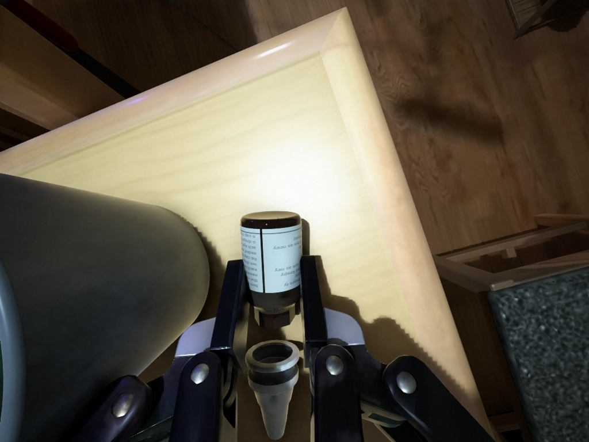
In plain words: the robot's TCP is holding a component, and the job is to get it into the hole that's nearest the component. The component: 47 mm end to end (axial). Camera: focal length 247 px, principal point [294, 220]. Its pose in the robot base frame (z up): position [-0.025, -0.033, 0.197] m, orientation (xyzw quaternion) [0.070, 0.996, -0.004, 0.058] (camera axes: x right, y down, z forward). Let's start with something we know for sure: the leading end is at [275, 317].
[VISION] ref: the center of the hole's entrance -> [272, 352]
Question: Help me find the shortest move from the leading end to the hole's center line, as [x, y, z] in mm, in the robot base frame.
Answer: [2.4, -0.2, -2.3]
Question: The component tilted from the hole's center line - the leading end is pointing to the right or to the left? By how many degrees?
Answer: 0 deg
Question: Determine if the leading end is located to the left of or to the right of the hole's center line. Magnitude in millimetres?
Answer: 2 mm right
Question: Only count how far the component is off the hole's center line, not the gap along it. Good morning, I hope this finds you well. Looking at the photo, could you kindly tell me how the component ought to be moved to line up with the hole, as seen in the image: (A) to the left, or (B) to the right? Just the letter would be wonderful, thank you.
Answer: A
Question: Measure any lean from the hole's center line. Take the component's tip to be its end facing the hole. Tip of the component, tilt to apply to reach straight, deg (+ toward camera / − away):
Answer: 11°
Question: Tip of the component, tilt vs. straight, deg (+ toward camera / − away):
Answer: -11°
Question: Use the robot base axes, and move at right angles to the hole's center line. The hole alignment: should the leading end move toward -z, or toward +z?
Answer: -z
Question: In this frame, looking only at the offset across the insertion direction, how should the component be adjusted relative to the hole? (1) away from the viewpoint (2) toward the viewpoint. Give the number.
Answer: 1
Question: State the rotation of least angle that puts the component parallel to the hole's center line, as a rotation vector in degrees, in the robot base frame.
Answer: [11, -1, 2]
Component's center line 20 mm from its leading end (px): [273, 275]
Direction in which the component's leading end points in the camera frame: [0.03, 0.98, 0.18]
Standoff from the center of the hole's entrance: 17 mm
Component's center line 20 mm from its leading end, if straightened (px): [273, 273]
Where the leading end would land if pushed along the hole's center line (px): [276, 354]
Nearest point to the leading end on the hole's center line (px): [271, 315]
